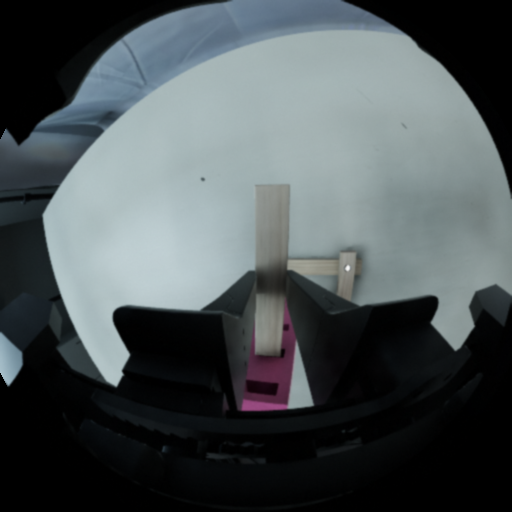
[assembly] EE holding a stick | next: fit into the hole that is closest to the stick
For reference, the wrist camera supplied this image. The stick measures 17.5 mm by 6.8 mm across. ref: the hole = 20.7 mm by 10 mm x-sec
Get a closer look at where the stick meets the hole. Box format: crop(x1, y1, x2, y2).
crop(210, 260, 320, 370)
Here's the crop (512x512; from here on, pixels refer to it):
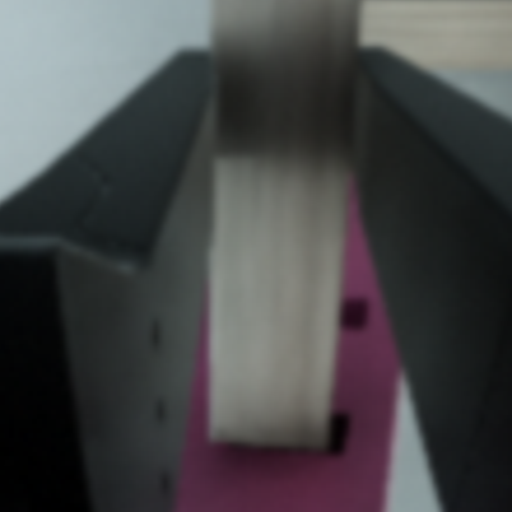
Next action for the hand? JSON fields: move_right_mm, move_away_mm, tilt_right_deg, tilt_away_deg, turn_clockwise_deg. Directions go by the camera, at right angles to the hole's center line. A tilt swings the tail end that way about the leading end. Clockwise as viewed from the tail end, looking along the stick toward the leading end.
{"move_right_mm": 1.7, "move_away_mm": 2.1, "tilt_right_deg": -4, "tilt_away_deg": 4, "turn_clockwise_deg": 8}
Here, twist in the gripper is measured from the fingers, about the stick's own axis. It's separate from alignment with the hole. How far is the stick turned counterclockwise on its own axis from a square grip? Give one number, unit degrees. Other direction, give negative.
-7
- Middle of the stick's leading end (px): [270, 433]
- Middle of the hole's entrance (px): [281, 429]
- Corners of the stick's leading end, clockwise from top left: [215, 415], [327, 420], [327, 451], [211, 445]
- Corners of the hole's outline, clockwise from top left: [223, 404], [350, 413], [343, 455], [209, 443]
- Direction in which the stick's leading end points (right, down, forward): [0.00, 0.96, 0.29]
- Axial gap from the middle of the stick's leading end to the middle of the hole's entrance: 1.1 mm
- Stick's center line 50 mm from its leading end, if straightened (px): [253, 141]
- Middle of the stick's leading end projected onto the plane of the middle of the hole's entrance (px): [270, 438]
